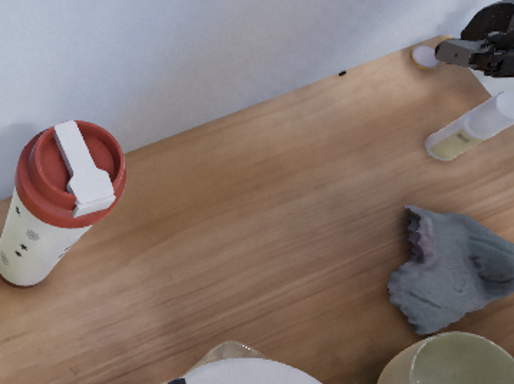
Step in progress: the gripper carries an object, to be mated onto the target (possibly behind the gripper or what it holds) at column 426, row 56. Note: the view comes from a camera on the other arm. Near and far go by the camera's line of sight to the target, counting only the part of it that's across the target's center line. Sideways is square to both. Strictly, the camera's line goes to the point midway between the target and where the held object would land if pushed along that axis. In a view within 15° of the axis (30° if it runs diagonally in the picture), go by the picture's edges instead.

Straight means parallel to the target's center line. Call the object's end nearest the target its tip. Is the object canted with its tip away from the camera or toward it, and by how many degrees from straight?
Tip toward the camera, 5°
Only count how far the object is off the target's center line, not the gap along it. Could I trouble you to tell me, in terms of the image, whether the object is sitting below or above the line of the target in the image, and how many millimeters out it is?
Below, 10.1 mm
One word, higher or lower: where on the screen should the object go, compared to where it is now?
higher
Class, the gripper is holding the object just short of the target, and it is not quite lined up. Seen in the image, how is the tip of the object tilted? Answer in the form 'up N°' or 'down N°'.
up 16°
